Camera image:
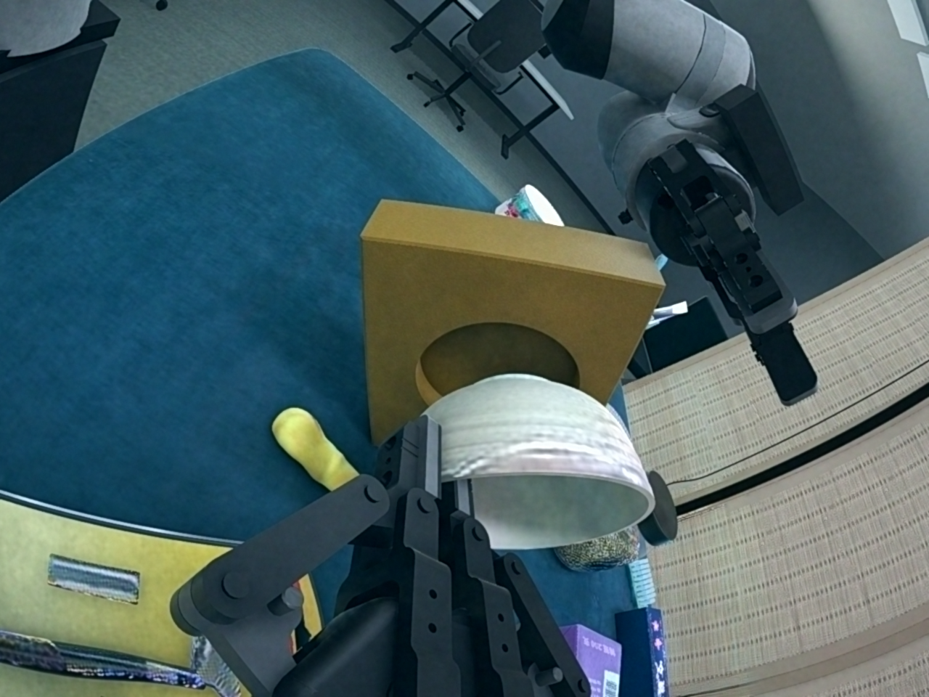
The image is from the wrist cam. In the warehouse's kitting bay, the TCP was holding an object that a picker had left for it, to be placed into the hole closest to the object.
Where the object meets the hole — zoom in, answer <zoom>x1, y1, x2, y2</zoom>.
<zoom>290, 200, 640, 550</zoom>
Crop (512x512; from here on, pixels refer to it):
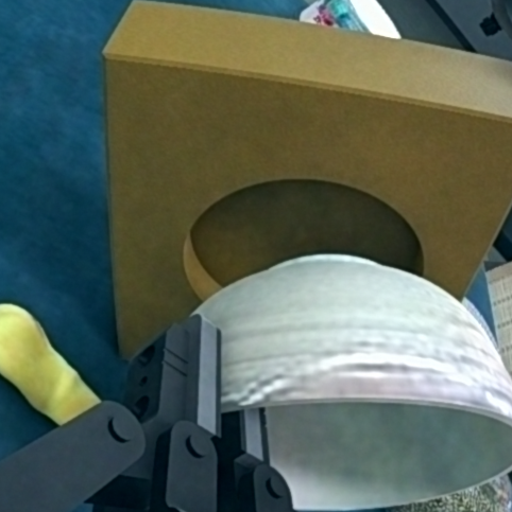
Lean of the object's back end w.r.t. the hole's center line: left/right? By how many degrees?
right, 3°
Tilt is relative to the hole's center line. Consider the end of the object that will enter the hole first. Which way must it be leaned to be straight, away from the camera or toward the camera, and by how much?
Away from the camera, 9°
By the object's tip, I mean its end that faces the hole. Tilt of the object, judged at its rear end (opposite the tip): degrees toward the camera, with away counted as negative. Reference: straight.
-9°
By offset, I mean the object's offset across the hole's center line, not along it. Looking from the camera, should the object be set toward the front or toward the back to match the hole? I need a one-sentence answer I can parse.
It should be set toward the back.
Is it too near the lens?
Yes
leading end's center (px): [325, 296]
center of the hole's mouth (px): [303, 271]
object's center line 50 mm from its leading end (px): [328, 438]
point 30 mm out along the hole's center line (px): [298, 340]
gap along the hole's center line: 12 mm
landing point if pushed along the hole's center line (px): [326, 269]
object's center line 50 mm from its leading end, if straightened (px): [320, 428]
